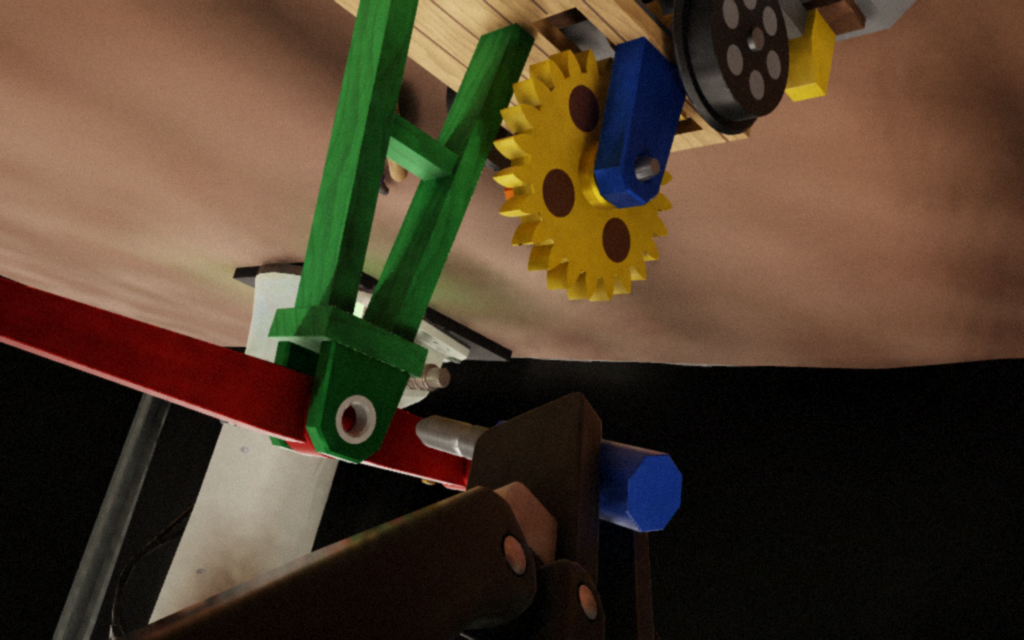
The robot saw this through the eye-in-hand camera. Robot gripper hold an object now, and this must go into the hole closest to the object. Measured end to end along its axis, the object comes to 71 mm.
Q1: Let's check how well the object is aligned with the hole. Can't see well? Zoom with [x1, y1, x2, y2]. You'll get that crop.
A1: [310, 310, 540, 540]
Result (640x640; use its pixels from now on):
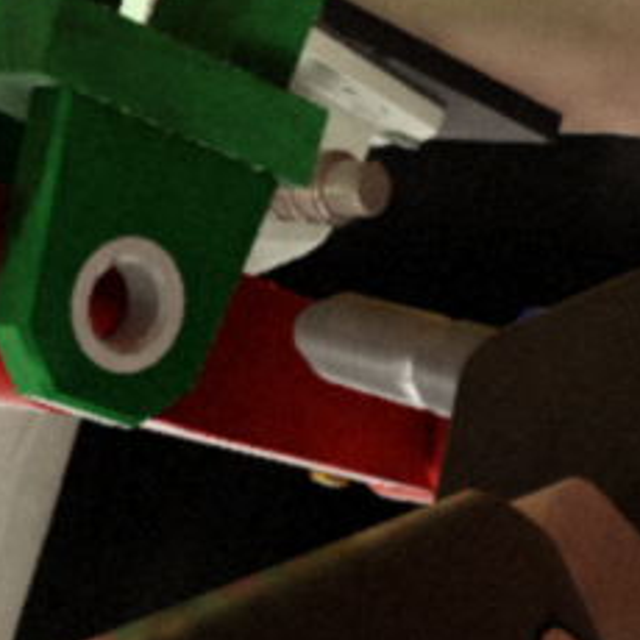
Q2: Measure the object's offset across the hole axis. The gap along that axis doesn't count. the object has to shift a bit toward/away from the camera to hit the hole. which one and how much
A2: away, 2.2 mm
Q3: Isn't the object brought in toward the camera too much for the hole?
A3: Yes
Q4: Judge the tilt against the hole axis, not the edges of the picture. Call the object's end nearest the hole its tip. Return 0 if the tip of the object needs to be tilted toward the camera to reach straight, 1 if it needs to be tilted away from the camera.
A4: 0
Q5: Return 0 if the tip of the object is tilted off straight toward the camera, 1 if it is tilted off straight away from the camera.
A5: 1
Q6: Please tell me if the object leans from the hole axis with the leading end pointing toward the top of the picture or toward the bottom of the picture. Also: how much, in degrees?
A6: 5 deg up
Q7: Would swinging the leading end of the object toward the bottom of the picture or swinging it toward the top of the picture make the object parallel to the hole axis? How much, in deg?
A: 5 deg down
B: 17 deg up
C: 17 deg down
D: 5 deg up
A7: A
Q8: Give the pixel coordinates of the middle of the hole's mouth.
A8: (127, 304)
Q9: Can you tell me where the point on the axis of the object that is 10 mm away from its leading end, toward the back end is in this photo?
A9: (384, 348)
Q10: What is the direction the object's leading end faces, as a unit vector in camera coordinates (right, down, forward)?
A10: [-0.59, -0.04, 0.81]
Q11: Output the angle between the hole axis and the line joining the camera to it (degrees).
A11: 35
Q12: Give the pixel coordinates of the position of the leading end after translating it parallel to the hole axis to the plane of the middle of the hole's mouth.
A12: (106, 310)
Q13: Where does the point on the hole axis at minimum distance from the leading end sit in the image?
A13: (340, 324)
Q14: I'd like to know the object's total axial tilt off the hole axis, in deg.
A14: 10
